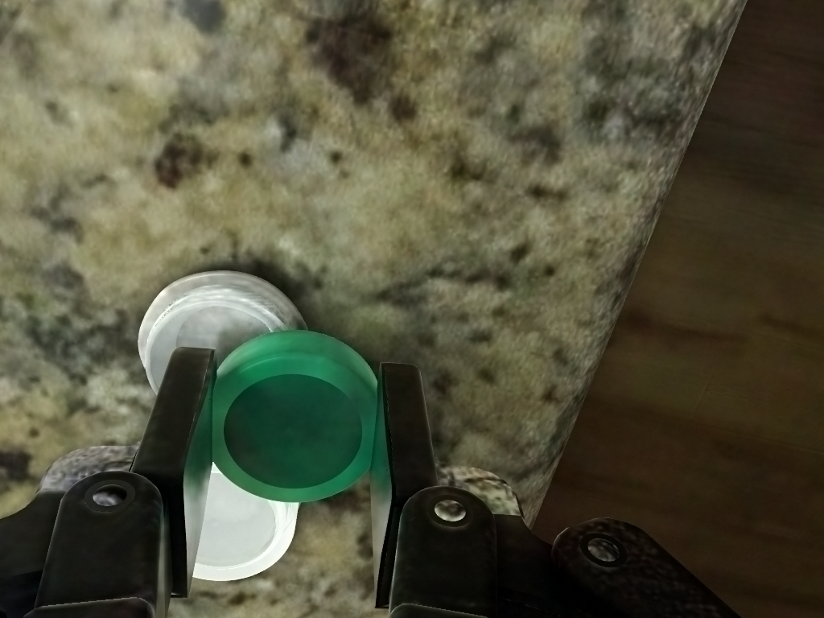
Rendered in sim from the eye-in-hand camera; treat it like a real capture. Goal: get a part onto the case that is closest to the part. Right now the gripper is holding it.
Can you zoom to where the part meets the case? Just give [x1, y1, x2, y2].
[60, 178, 500, 618]
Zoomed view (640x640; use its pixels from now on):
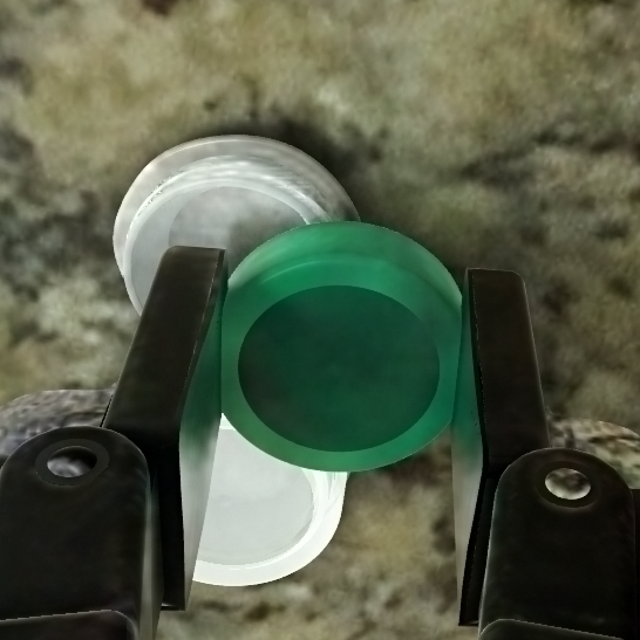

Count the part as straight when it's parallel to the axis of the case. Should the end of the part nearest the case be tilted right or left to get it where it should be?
right

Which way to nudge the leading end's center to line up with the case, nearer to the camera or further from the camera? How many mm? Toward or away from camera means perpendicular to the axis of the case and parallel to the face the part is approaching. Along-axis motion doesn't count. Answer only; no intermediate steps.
2 mm nearer

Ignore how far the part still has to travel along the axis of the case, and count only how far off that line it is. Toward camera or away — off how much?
2 mm away from the camera.

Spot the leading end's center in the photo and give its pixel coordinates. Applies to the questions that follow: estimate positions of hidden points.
(343, 329)

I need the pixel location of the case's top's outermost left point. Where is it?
(122, 249)

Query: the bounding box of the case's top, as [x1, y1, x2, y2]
[120, 178, 342, 368]

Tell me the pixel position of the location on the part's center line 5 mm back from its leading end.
(341, 352)

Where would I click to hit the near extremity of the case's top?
(255, 181)

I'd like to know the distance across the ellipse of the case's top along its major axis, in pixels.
223

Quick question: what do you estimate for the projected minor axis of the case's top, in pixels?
186

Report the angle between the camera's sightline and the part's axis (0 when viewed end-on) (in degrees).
33

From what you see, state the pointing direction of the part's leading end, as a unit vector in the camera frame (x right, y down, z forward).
[-0.07, -0.44, 0.89]

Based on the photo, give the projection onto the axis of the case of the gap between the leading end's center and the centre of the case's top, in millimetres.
2

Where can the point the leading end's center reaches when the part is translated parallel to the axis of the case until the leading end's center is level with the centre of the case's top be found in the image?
(344, 322)

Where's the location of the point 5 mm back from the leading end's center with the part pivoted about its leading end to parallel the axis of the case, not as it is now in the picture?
(339, 352)
